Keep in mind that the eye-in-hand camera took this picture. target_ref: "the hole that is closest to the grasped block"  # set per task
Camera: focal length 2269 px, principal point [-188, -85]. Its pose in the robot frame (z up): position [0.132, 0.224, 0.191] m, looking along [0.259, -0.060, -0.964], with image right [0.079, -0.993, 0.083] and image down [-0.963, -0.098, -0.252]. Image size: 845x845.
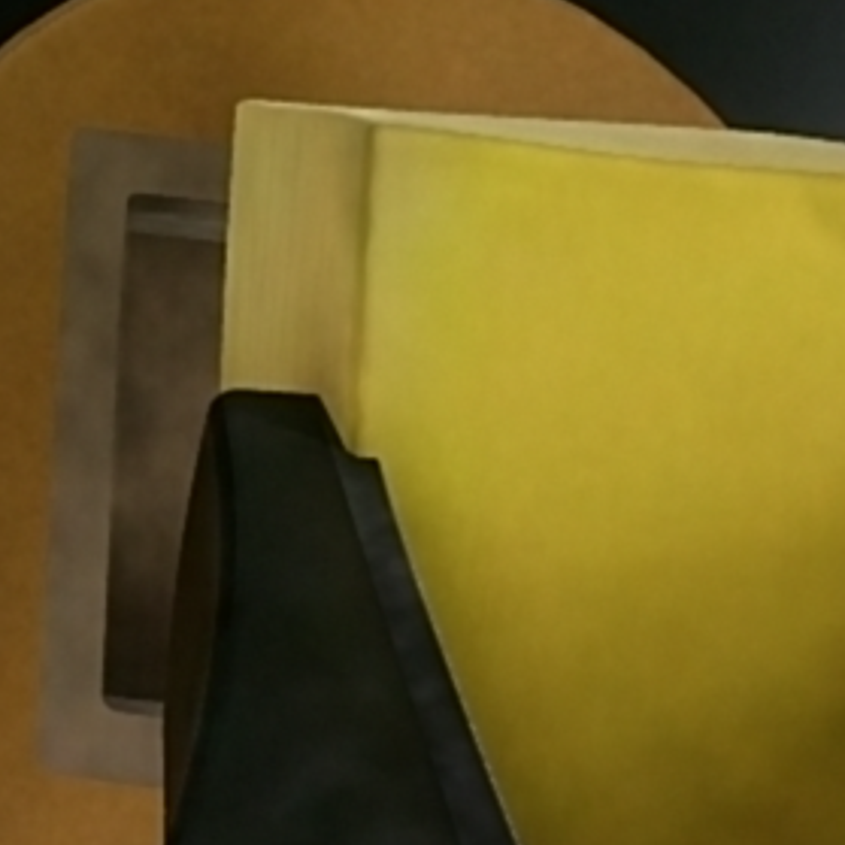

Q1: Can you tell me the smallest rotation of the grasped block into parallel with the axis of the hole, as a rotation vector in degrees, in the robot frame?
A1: [4, 14, 0]

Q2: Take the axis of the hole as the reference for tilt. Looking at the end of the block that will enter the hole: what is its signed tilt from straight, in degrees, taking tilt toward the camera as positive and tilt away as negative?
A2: -7°

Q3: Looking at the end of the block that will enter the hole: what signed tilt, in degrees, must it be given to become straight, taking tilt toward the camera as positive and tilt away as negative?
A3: 7°

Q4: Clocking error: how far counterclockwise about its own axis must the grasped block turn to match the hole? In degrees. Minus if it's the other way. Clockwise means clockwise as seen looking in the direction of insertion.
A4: -2

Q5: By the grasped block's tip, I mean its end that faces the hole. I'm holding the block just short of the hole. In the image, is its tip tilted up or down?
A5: Up

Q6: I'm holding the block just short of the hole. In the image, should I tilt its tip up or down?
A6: Down

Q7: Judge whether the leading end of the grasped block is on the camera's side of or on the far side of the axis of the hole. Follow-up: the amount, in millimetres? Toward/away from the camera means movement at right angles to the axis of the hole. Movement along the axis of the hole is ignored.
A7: camera's side, 0.3 mm

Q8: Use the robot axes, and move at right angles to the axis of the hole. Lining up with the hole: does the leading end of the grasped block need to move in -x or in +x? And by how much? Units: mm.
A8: -x, 3.8 mm

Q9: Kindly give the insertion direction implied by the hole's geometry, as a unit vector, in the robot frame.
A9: [0.00, 0.00, -1.00]

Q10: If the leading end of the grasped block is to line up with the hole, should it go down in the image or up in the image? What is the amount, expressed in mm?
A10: down, 3.9 mm

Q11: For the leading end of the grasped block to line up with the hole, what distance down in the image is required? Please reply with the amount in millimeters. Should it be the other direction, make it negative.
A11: 3.9

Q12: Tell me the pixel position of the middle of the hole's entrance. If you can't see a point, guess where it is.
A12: [357, 467]

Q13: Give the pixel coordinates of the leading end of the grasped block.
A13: [494, 394]

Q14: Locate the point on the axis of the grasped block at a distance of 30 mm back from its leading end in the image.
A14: [673, 510]

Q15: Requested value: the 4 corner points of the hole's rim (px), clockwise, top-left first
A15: [123, 192], [595, 236], [600, 755], [100, 716]

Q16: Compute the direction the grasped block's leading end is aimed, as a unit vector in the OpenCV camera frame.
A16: [0.01, 0.03, 1.00]

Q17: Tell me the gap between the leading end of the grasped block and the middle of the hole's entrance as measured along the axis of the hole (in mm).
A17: 29.4 mm
